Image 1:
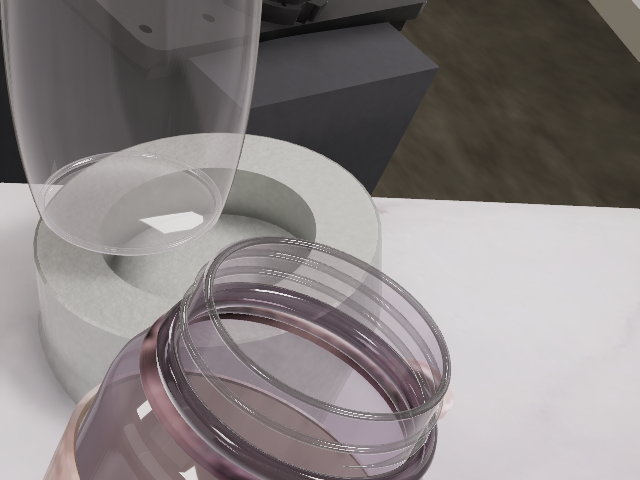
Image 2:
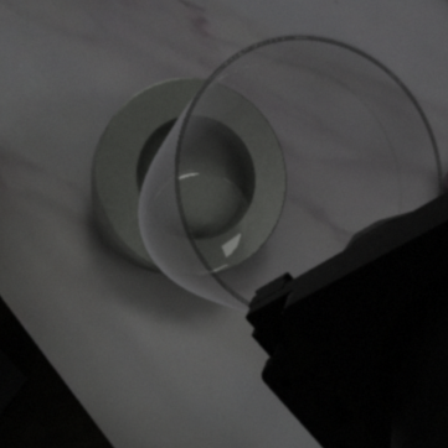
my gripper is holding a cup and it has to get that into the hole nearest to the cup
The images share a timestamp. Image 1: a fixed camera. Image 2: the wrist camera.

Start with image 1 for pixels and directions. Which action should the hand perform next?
Tilt the cup's tail end 4 degrees to the left and 4 degrees nearer to the camera, pivoting on its leading end. Move the cup 25.5 mm to the right and 7.6 mm nearer to the camera. Then guide it straight in.
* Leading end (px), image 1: (130, 205)
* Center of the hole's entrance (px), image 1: (207, 232)
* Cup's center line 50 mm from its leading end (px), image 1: (130, 78)
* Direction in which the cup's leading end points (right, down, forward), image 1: [-0.05, 0.83, 0.56]
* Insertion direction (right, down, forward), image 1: [0.02, 0.79, 0.62]
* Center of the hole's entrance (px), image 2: (198, 177)
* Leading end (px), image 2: (199, 222)
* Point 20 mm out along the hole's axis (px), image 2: (209, 174)
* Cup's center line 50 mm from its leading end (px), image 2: (222, 214)
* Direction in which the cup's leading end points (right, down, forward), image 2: [-0.30, 0.03, 0.95]
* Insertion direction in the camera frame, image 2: [-0.38, -0.03, 0.93]
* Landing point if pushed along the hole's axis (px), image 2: (195, 222)
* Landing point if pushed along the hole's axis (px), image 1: (131, 224)
